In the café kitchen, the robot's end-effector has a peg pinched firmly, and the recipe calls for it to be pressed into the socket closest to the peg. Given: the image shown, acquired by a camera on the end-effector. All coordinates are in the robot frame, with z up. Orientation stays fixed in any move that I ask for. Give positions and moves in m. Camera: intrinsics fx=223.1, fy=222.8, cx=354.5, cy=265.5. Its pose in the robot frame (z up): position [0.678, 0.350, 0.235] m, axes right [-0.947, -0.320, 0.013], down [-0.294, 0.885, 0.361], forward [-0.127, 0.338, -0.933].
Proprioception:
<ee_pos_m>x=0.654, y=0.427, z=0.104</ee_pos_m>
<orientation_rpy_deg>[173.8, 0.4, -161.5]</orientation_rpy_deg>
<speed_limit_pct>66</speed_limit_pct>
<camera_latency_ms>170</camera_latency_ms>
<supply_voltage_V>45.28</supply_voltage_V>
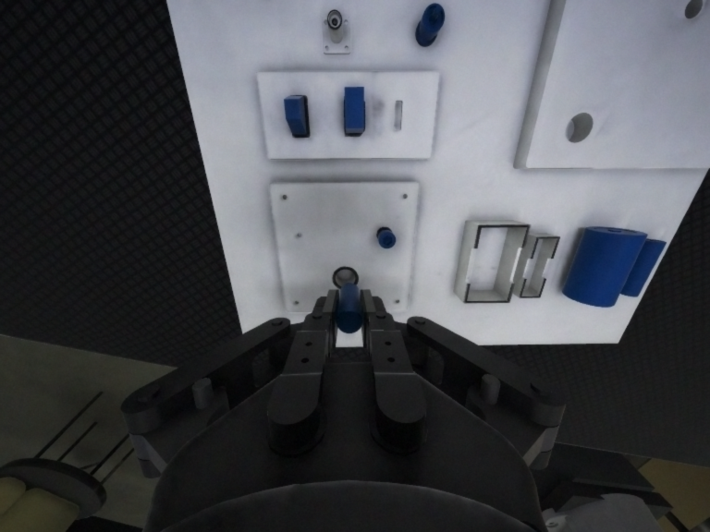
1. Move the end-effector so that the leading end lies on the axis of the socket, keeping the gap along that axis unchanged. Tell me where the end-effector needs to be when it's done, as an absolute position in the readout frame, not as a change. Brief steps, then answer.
Now at x=0.654, y=0.427, z=0.104
Move by x=0.005, y=-0.004, z=0.000
x: 0.654 + 0.005 = 0.659
y: 0.427 - 0.004 = 0.423
z: 0.104 + 0.000 = 0.104
Final answer: x=0.659, y=0.423, z=0.104
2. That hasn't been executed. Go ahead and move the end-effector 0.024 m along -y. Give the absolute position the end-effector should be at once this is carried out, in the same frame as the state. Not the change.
x=0.654, y=0.403, z=0.104
